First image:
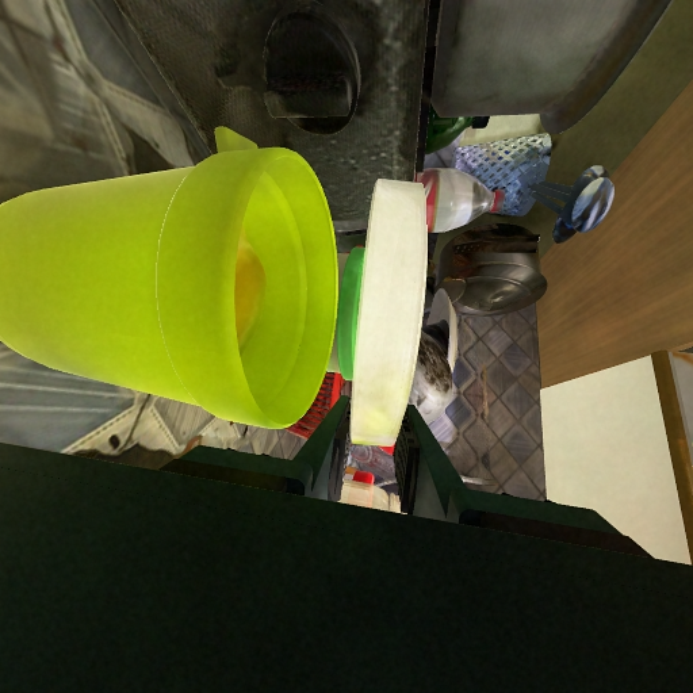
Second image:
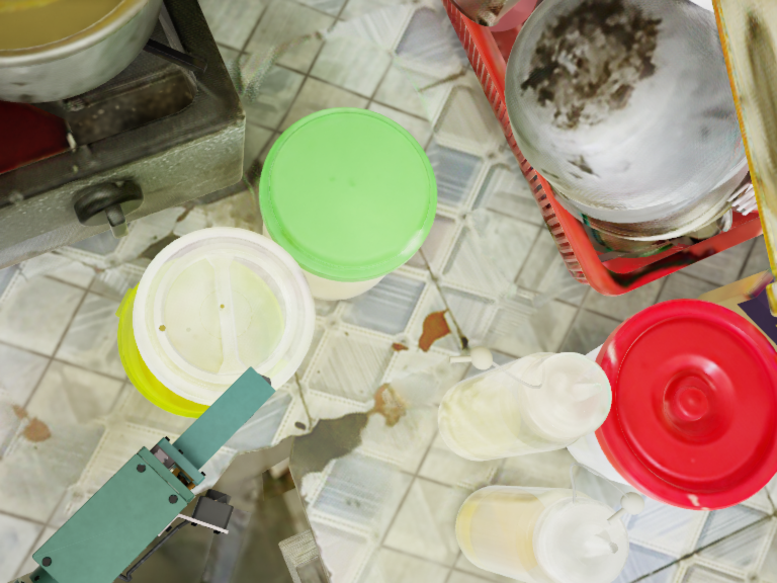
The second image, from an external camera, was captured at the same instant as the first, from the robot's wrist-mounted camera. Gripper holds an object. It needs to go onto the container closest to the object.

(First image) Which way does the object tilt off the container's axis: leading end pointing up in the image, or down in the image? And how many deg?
Up, 1°
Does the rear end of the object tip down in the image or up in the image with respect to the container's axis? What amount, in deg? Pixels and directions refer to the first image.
Down, 1°
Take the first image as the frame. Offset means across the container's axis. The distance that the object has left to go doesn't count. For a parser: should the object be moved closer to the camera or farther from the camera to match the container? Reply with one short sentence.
It should be moved closer to the camera.
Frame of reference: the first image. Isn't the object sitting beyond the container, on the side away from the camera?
Yes
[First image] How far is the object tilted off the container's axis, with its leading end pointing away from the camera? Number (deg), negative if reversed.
-6
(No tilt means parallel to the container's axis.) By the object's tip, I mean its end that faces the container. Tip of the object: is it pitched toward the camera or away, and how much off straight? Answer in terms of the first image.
Toward, 6°
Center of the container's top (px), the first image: [308, 301]
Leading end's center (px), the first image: [364, 318]
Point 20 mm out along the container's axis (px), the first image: [347, 304]
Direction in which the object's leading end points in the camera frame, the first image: [-0.99, -0.10, 0.09]
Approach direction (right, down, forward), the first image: [-0.98, -0.09, 0.20]
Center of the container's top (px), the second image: [202, 334]
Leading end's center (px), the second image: [224, 318]
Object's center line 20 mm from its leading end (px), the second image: [226, 311]
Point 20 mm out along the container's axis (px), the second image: [201, 330]
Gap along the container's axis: 26 mm
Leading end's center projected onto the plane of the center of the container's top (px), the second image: [224, 323]
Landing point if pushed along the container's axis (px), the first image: [318, 315]
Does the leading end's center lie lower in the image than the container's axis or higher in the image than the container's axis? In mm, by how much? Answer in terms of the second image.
Higher, 8 mm
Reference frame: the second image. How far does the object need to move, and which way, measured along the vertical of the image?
8 mm toward the bottom
